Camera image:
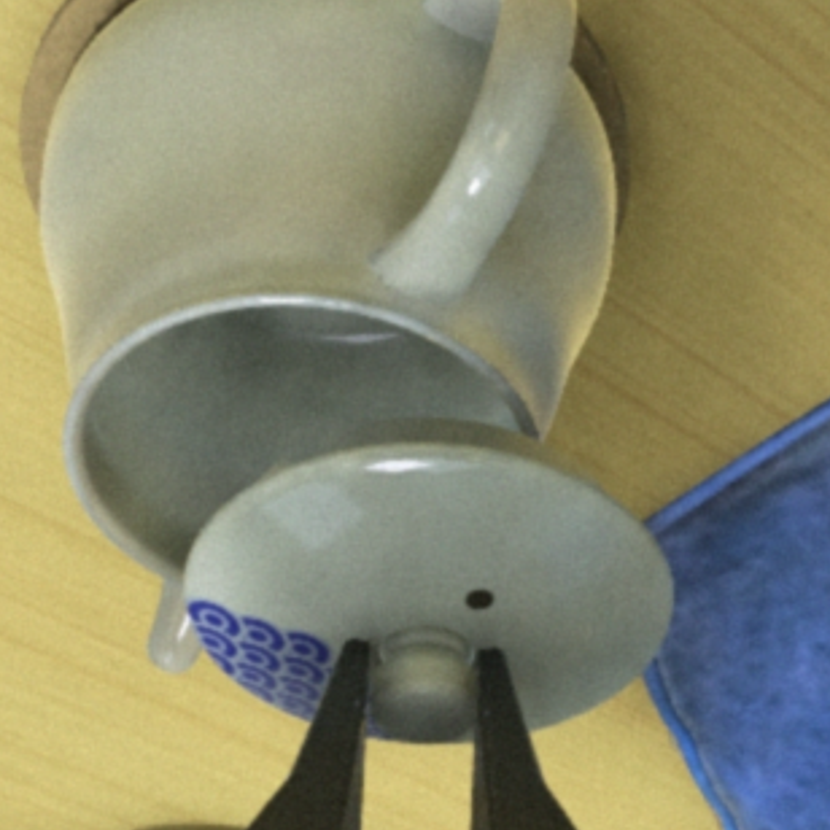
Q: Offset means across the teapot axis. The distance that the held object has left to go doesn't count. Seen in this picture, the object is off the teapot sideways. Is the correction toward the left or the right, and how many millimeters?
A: Toward the left, 17.2 mm

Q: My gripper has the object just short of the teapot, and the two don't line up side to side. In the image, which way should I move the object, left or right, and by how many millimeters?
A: Left, 17.2 mm

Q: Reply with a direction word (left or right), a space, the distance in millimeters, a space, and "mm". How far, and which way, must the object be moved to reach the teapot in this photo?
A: left 17.2 mm

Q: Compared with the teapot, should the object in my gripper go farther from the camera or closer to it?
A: It should go closer to the camera.
